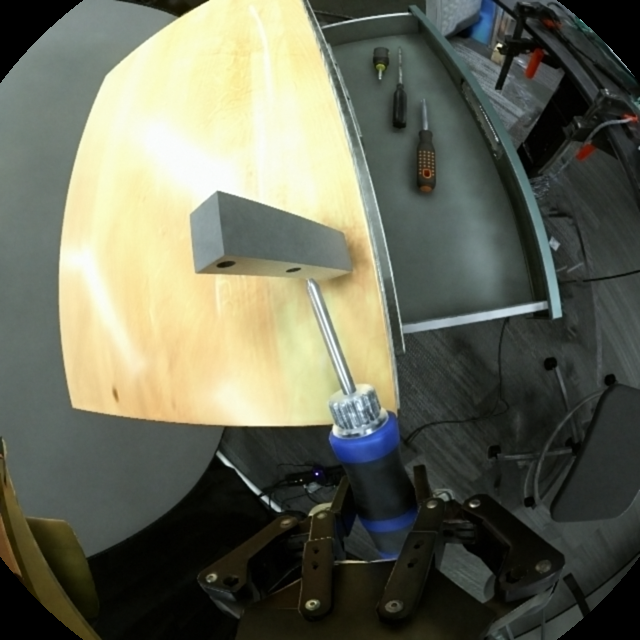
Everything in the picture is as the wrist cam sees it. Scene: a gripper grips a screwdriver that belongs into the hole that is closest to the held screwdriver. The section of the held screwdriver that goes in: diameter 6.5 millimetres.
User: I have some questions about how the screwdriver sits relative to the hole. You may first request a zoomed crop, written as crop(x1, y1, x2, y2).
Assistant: crop(260, 240, 370, 350)
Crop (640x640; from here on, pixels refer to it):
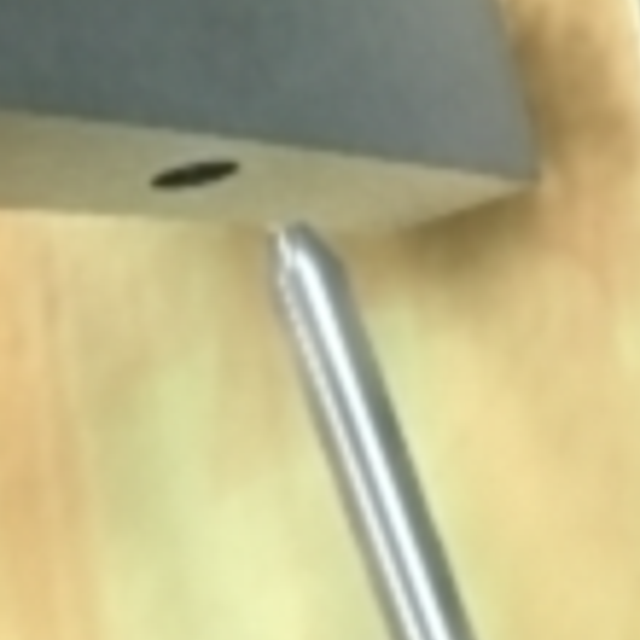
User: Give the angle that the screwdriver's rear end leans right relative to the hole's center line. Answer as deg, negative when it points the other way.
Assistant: 7
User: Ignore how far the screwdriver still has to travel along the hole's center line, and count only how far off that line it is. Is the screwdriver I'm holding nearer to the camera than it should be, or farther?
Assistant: It's nearer than it should be.
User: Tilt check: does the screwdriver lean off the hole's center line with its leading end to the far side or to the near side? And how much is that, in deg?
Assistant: Near side, 5 degrees
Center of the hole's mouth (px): (194, 175)
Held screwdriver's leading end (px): (287, 229)
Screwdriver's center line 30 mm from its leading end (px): (411, 582)
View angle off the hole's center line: 76 degrees
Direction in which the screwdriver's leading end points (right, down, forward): [-0.33, -0.94, -0.04]
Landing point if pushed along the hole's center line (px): (269, 145)
